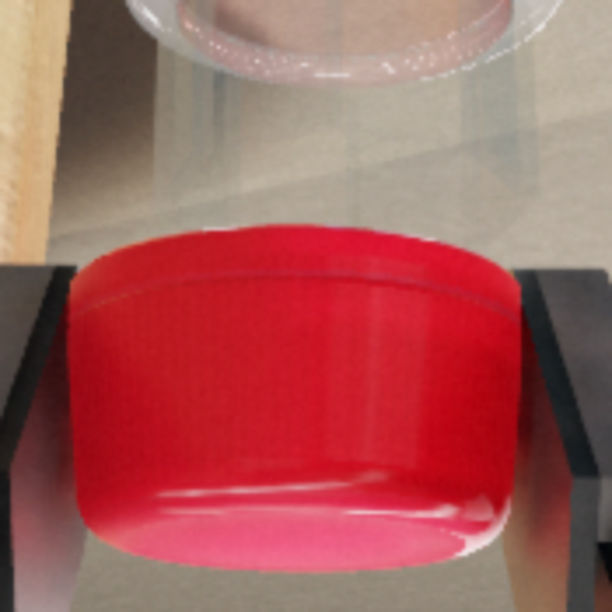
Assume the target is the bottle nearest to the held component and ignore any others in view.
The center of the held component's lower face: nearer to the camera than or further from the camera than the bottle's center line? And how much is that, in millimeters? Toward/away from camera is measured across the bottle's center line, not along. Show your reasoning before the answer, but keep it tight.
Leading end at [294, 290], bottle at [344, 203]
Gap along the axis ≈ 3.7 mm
Pushed straight on, it lands at [294, 241]
Its miss has a component of 38.1 px further from the camera
Scale that way ≈ 5.52 px/mm
Offset = 38.1 / 5.52 = 6.9 mm
=> further, 6.9 mm
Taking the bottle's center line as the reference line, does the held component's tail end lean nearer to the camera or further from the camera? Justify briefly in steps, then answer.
If it were straight, the held component would be seen about 69° from end-on
It's seen about 74° from end-on
Its tail end leans 74 - 69 = 5° further from the camera, so its leading end points nearer to the camera
=> further
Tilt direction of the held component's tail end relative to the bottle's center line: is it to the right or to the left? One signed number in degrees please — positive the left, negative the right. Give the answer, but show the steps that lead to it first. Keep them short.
Leading end at [294, 290]
10 mm back along its center line: [293, 430]
If it were straight, that would be at [293, 427]
The difference has a component of 0.5 px to the left
At about 14.53 px/mm, that's 0.5 / 14.53 = 0.0 mm
Its tail end leans asin(0.0 / 10) = 0° that way
=> 0
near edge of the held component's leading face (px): [291, 222]
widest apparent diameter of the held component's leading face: 452 px
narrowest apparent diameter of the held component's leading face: 125 px
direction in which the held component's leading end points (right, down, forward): [0.02, -0.94, 0.35]
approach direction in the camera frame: [0.02, -0.90, 0.43]
